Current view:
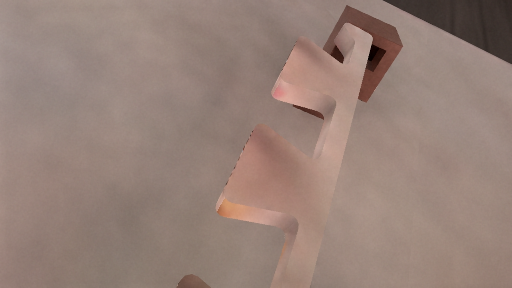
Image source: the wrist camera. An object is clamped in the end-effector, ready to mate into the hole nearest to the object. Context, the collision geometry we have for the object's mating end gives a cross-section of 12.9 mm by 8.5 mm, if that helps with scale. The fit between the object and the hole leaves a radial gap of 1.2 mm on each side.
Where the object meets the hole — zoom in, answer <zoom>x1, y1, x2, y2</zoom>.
<zoom>280, 0, 420, 140</zoom>
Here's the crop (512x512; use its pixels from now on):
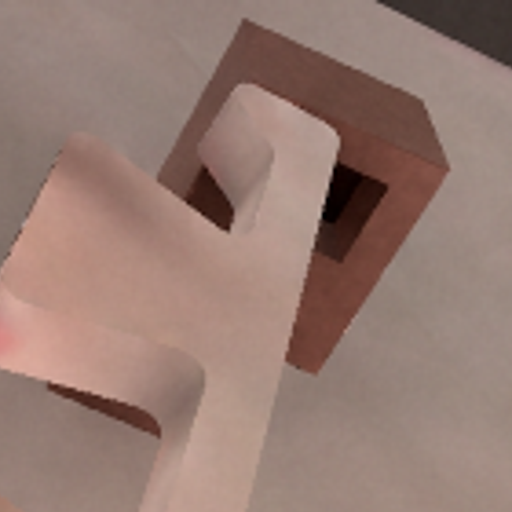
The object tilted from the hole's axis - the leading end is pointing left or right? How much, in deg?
13° right
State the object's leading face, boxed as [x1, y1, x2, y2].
[204, 77, 340, 186]
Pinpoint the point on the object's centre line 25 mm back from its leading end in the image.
[230, 265]
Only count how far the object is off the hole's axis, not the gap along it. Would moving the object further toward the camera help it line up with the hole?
No
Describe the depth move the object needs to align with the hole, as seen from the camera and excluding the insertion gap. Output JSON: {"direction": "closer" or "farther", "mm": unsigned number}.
{"direction": "farther", "mm": 12.2}
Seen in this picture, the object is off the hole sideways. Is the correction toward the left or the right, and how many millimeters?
Toward the right, 3.2 mm
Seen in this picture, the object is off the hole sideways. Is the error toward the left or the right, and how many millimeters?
Toward the left, 3.2 mm
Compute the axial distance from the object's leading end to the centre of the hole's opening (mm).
9.1
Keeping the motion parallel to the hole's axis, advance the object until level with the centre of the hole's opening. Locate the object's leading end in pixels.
[268, 108]
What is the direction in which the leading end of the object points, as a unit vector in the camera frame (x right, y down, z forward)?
[0.33, -0.71, 0.62]
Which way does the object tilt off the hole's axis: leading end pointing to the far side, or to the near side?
Near side
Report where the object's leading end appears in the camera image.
[270, 133]
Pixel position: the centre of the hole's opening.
[308, 199]
